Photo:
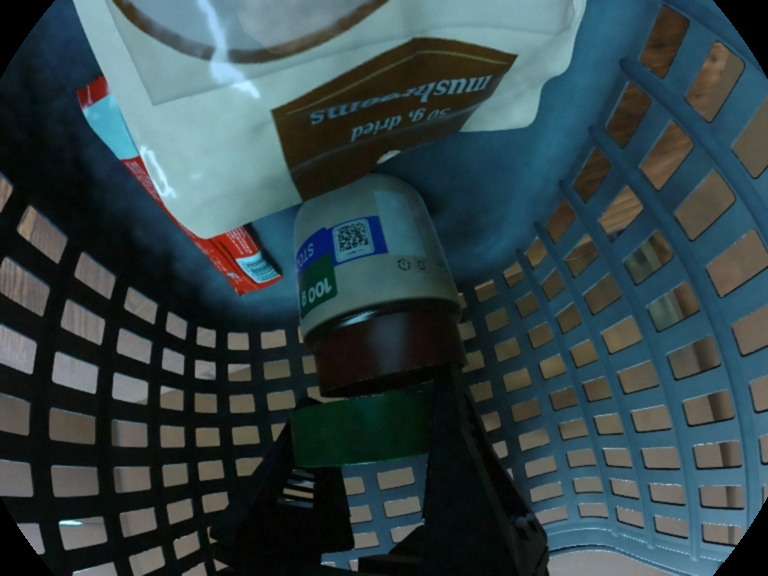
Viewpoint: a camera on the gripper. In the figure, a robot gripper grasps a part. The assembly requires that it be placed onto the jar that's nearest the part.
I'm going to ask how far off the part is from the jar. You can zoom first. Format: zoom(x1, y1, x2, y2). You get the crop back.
zoom(280, 170, 630, 520)
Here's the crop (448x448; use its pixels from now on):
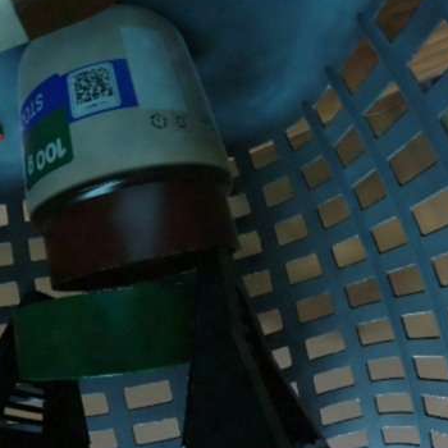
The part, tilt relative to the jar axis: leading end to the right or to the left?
right
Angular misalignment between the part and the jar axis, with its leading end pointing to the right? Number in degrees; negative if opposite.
4
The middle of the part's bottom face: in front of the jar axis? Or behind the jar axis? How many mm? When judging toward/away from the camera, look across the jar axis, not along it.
Hard to tell from this view: somewhere between 0 mm and 14 mm behind. I'd look again from closer, or from another side.
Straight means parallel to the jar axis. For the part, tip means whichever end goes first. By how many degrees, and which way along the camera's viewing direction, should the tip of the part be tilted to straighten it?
6° toward the camera
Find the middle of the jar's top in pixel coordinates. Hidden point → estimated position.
(147, 272)
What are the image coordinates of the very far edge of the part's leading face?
(124, 317)
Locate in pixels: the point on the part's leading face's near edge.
(110, 289)
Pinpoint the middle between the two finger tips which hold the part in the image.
(119, 277)
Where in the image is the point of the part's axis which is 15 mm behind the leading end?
(126, 353)
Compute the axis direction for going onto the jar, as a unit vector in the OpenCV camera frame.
[-0.20, -0.89, 0.42]
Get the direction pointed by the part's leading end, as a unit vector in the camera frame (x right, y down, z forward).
[-0.14, -0.85, 0.51]
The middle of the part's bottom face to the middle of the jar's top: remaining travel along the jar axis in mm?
9 mm
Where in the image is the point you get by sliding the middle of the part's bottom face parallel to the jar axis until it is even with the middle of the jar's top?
(114, 282)
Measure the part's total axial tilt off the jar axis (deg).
7
